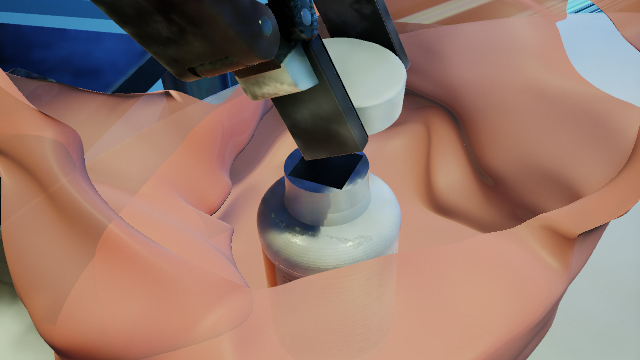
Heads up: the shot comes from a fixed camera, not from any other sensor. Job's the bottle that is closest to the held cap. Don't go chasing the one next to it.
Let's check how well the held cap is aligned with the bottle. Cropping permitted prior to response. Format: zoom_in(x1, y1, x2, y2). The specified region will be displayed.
zoom_in(240, 10, 490, 260)
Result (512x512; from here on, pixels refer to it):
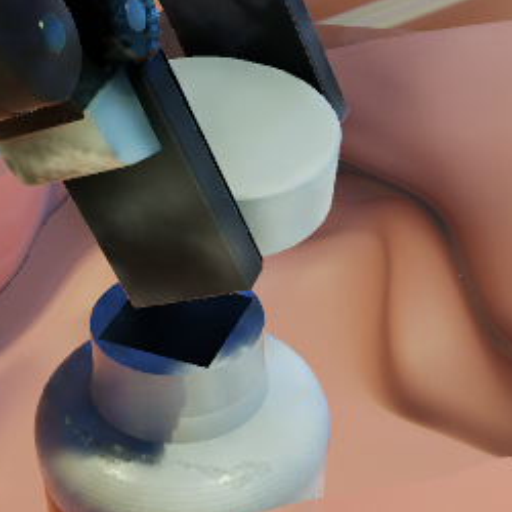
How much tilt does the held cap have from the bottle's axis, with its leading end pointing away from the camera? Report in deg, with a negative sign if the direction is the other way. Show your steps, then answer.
If it were straight, the held cap would be seen about 58° from end-on
It's seen about 54° from end-on
Its back end leans 58 - 54 = 4° nearer to the camera, so its leading end points further from the camera
=> 4
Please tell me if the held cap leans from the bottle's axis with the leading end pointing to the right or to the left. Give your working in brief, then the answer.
Leading end at x=211, y=184
10 mm back along its center line: x=214, y=132
If it were straight, that would be at x=209, y=130
The difference has a component of 4.6 px to the right
At about 6.35 px/mm, that's 4.6 / 6.35 = 0.7 mm
Its back end leans asin(0.7 / 10) = 4° that way, so its leading end points to the left
=> left
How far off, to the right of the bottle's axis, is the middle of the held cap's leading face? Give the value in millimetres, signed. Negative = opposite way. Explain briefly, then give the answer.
Leading end at x=211, y=184, bottle at x=176, y=317
Gap along the axis ≈ 27.7 mm
Pushed straight on, it lands at x=213, y=317
Its miss has a component of 36.9 px to the right
Scale that way ≈ 5.65 px/mm
Offset = 36.9 / 5.65 = 6.5 mm
=> 6.5
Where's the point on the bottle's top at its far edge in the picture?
x=176, y=265
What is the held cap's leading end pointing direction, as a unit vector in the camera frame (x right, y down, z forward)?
[-0.03, 0.72, 0.69]
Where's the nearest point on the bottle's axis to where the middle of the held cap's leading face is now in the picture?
x=171, y=184
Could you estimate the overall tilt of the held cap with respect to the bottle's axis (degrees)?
6 deg
